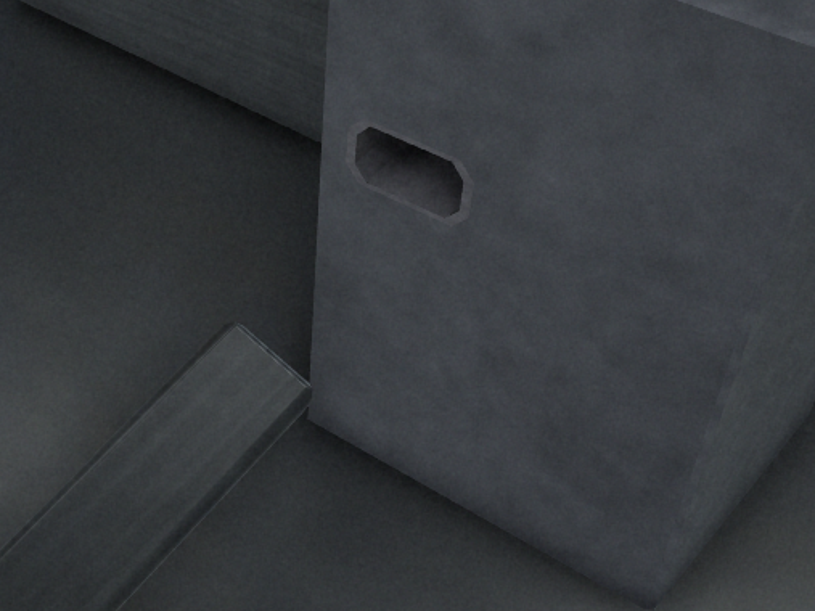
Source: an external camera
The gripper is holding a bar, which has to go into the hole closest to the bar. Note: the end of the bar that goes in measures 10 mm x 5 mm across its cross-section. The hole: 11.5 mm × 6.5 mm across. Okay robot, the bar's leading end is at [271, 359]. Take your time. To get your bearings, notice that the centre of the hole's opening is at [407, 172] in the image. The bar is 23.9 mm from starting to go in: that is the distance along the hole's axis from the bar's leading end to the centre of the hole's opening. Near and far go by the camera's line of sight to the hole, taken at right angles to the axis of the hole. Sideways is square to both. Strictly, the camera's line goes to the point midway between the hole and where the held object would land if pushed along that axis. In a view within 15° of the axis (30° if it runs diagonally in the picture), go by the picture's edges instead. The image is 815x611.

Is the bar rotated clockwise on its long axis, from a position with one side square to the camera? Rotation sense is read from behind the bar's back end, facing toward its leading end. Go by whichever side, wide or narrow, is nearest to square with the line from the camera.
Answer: No

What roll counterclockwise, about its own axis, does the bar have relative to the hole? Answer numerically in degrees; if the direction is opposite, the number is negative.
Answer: -23

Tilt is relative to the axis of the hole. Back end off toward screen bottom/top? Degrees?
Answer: Toward screen bottom, 3°

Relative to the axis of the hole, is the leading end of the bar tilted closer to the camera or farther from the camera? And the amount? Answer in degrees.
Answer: 6° closer

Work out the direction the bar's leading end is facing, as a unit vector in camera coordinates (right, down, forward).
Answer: [0.67, -0.66, 0.34]

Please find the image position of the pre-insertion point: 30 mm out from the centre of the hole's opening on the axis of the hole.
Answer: [200, 355]

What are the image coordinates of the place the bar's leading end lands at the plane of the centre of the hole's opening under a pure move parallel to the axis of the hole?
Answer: [429, 215]
